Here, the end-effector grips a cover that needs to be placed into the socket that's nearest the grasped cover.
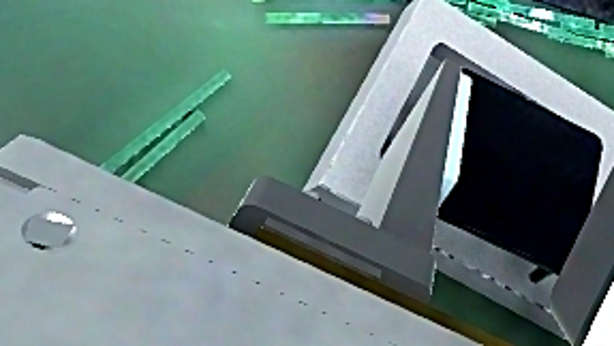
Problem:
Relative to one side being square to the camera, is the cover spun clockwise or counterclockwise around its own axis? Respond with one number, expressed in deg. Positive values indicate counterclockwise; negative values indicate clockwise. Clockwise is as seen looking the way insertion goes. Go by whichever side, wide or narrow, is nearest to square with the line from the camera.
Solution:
23
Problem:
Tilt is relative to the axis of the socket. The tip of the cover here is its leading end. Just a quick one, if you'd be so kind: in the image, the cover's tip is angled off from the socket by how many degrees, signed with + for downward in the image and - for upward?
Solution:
+15°
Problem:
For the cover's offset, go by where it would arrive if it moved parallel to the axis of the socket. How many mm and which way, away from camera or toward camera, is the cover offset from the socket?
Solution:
8.3 mm toward the camera.
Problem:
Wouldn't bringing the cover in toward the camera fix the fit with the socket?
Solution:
No
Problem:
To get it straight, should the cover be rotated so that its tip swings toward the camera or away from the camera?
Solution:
Away from the camera
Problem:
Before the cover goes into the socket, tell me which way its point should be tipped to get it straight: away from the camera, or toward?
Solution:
Away
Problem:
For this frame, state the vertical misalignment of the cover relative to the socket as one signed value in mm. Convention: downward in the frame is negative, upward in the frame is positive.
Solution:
-14.2 mm
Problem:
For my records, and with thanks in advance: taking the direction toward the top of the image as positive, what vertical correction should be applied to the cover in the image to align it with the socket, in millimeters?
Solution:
+14.2 mm
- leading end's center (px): (485, 194)
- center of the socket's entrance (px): (479, 138)
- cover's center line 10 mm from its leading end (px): (501, 178)
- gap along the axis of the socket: 8.3 mm
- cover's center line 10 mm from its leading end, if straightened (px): (503, 188)
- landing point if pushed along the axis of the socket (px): (471, 199)
